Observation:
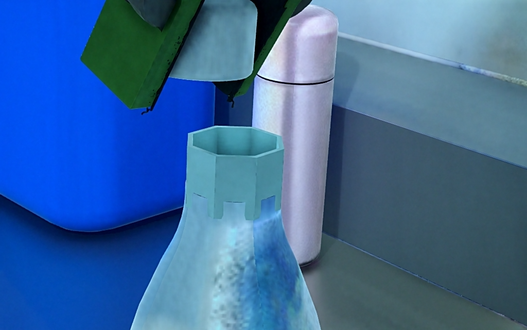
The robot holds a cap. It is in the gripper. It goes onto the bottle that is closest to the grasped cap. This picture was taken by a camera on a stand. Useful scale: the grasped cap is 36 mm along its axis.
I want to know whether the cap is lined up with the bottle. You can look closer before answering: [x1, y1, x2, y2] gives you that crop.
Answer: [60, 0, 370, 310]
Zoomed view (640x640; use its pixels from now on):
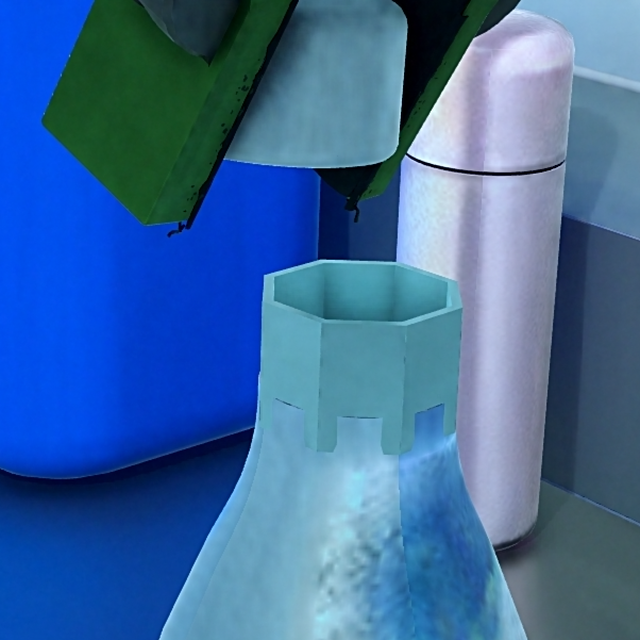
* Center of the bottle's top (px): [362, 290]
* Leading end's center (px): [270, 144]
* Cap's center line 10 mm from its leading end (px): [276, 72]
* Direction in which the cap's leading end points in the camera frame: [-0.10, 0.96, 0.26]
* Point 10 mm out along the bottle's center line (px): [365, 221]
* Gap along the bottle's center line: 18.8 mm
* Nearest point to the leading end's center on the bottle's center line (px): [368, 159]
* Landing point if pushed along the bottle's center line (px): [266, 274]
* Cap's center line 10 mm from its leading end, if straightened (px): [272, 73]
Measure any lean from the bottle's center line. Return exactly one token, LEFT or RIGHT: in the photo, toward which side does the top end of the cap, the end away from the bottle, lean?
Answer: RIGHT
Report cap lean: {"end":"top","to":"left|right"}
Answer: {"end":"top","to":"right"}
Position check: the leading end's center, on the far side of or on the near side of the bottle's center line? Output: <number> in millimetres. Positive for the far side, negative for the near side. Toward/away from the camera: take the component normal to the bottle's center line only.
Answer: +5.4
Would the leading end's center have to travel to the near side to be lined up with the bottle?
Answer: Yes
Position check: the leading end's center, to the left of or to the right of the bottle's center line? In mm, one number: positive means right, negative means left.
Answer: -13.4
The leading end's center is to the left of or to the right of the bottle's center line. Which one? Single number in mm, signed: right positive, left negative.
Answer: -13.4
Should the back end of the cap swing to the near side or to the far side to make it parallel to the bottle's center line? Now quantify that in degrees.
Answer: Near side, 5 degrees
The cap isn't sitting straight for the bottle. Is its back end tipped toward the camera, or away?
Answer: Away
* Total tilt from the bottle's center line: 6 degrees
